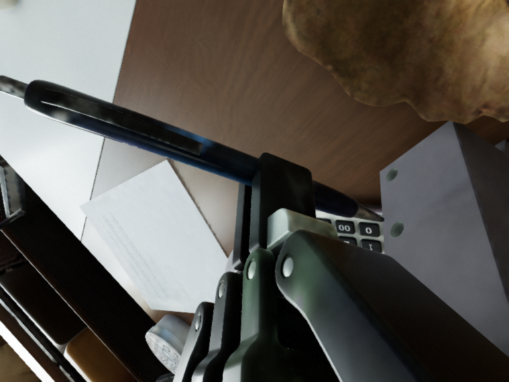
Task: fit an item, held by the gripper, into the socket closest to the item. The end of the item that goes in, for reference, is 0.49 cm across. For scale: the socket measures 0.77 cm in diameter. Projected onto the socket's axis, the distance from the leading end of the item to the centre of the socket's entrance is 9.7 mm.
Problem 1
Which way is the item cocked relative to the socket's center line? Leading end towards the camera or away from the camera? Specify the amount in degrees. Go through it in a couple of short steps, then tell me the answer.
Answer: If it were straight, the item would be seen about 55° from end-on
It's seen about 47° from end-on
Its tail end leans 55 - 47 = 8° towards the camera, so its leading end points away from the camera
Answer: Away, 8 degrees

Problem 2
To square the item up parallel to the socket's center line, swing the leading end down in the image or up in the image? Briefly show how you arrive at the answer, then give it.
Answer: Leading end at (383, 220)
50 mm back along its center line: (286, 185)
If it were straight, that would be at (286, 167)
The difference has a component of 15.2 px down in the image
At about 2.58 px/mm, that's 15.2 / 2.58 = 5.9 mm
Its tail end leans asin(5.9 / 50) = 7° that way, so its leading end points up in the image
Answer: Down
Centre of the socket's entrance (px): (396, 229)
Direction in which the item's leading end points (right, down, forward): [0.88, 0.30, 0.36]
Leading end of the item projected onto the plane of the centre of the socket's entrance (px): (400, 229)
